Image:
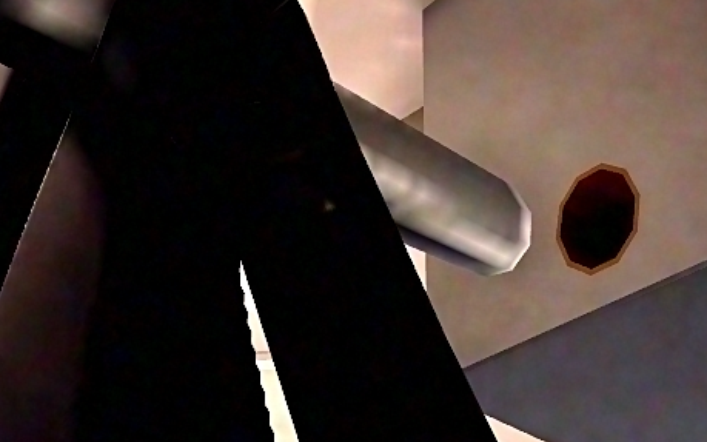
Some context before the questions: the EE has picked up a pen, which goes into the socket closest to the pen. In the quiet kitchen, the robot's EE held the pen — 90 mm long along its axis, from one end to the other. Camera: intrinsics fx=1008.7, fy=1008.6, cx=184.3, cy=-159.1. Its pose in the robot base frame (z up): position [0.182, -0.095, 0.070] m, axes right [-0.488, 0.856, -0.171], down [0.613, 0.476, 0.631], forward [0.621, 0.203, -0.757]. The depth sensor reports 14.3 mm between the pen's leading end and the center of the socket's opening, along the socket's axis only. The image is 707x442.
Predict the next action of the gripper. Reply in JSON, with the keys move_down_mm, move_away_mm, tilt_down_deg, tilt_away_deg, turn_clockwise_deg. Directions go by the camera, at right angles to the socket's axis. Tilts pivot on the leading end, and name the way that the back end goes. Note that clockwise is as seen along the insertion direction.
{"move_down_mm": -5.9, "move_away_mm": 3.5, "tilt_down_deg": 1, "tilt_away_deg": 25, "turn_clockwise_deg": 0}

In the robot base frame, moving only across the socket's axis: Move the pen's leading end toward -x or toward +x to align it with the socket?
-x

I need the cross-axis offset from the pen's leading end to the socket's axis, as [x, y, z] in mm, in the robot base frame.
[-1.1, 0.0, -6.7]

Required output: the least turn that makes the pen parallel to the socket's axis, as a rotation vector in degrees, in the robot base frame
[16, 0, 20]
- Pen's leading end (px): [486, 226]
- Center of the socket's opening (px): [596, 217]
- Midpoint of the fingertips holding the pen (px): [158, 1]
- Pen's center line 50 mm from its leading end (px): [146, 55]
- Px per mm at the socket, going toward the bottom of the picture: 9.5
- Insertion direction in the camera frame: [0.86, 0.48, 0.20]
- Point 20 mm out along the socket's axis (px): [446, 139]
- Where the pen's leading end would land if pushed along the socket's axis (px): [597, 281]
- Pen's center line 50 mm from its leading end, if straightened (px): [44, 4]
